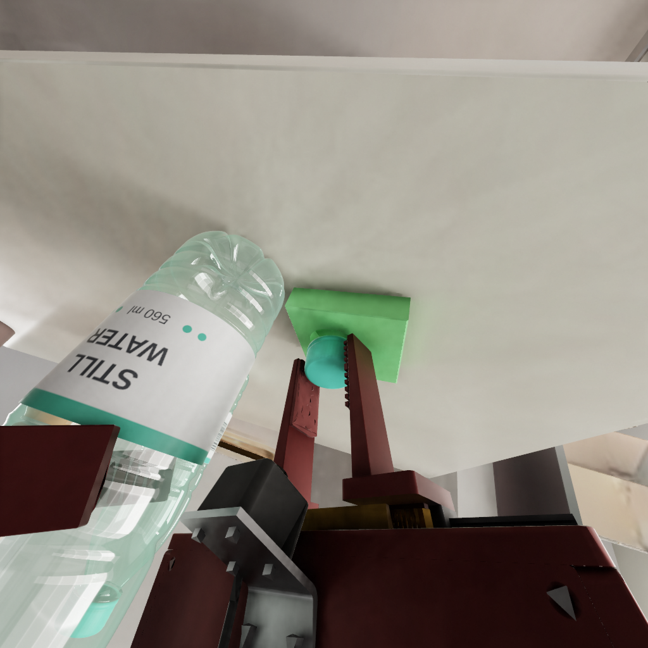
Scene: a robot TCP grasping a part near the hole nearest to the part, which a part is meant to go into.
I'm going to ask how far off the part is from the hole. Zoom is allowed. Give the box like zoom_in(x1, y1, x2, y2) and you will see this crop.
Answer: zoom_in(290, 310, 390, 410)
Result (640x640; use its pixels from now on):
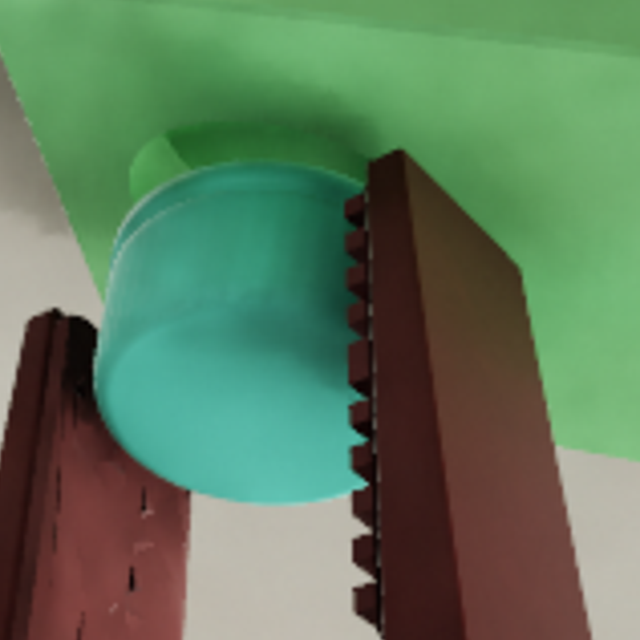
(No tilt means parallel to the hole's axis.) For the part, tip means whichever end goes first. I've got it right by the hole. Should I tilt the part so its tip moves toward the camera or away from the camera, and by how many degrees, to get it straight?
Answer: Tip toward the camera, 15°
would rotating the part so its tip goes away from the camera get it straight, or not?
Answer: no
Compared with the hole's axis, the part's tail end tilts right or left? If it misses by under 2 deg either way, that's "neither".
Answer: Right
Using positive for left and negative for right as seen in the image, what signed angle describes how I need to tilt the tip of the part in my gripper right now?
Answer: -8°
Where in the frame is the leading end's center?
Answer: (271, 278)
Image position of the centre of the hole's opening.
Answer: (284, 221)
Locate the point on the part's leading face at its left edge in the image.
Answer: (113, 247)
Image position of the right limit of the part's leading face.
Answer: (428, 309)
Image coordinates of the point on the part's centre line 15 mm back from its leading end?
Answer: (260, 393)
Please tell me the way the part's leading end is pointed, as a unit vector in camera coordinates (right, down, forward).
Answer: [0.10, -0.64, 0.76]
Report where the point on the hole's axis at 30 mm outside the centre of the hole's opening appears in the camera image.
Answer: (206, 483)
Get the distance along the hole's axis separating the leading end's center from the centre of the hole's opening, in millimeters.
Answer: 6.8 mm
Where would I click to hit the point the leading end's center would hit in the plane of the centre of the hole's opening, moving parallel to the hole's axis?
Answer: (287, 224)
